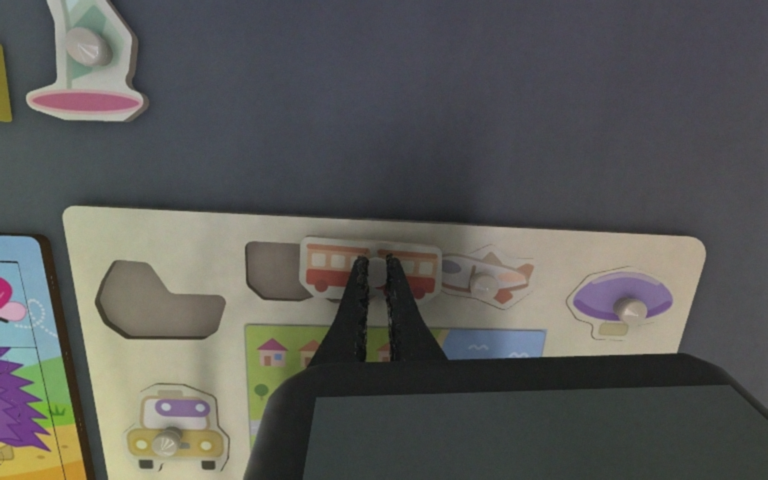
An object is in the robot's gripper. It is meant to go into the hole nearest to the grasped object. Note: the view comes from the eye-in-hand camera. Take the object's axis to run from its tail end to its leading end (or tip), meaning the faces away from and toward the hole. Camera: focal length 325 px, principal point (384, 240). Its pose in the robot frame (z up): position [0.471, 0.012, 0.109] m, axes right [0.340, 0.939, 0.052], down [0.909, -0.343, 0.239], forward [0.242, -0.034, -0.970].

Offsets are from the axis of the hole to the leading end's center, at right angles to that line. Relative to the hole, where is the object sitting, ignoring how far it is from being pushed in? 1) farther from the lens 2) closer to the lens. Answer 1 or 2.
2
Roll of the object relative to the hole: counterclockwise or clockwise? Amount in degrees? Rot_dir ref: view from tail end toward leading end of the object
1.5 deg clockwise
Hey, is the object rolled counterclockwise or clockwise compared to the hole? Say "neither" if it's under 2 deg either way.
neither
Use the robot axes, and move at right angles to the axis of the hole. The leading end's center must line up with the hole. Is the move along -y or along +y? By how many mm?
24 mm -y
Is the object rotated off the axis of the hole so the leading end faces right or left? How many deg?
0.3 deg right
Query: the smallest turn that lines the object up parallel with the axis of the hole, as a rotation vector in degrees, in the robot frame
[0, 1, 0]
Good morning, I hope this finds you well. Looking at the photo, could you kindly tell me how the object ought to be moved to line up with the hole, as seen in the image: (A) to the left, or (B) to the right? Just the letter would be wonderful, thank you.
A
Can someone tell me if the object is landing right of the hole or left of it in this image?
It's landing right of it.
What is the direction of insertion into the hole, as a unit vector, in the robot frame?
[0.00, 0.00, -1.00]
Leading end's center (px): (372, 269)
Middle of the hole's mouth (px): (316, 274)
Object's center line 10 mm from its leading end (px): (372, 277)
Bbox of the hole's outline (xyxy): [245, 240, 386, 304]
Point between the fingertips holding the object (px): (377, 263)
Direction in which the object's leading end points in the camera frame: [-0.05, -0.22, 0.97]
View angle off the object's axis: 18.2 deg
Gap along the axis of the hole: 2 mm
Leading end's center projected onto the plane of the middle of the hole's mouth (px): (372, 268)
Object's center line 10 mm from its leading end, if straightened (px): (372, 277)
